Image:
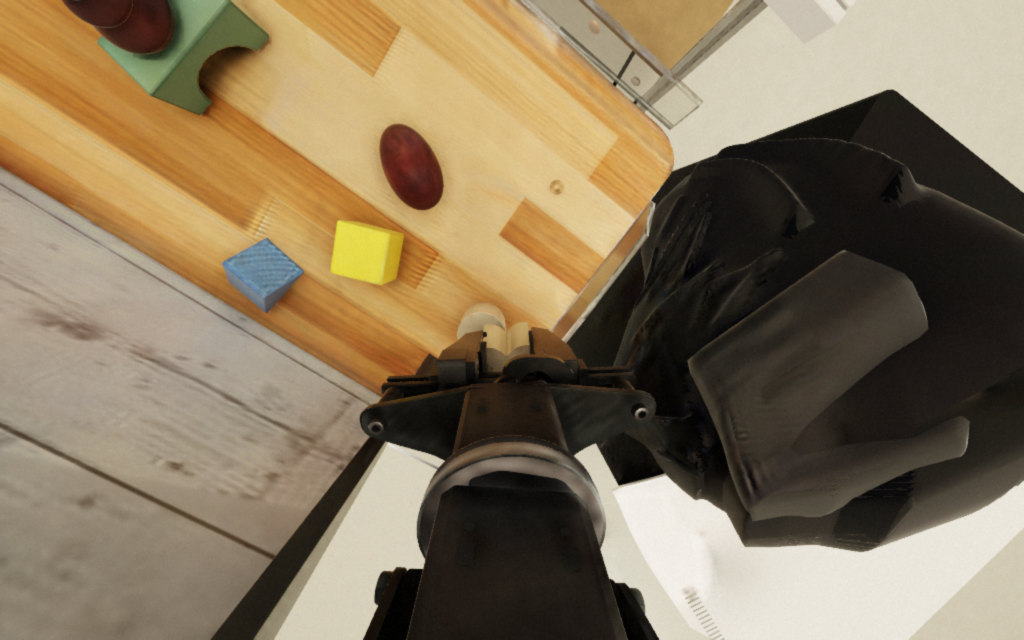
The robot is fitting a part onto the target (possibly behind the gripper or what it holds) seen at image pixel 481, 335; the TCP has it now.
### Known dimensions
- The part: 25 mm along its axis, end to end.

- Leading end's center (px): (507, 342)
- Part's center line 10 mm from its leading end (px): (507, 352)
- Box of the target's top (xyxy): [456, 312, 505, 358]
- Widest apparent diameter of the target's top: 49 px
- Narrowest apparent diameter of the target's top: 46 px
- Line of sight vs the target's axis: 17 degrees
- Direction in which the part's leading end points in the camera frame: [-0.03, -0.42, 0.91]
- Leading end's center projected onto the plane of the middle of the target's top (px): (506, 335)
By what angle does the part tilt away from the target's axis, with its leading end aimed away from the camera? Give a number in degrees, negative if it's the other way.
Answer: -11
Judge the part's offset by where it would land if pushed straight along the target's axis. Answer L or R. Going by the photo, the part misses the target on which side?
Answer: R
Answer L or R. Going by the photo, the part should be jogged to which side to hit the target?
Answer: L
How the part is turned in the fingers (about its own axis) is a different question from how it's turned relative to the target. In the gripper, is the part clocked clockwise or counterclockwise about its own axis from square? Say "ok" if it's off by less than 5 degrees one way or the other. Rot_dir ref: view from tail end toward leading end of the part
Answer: ok
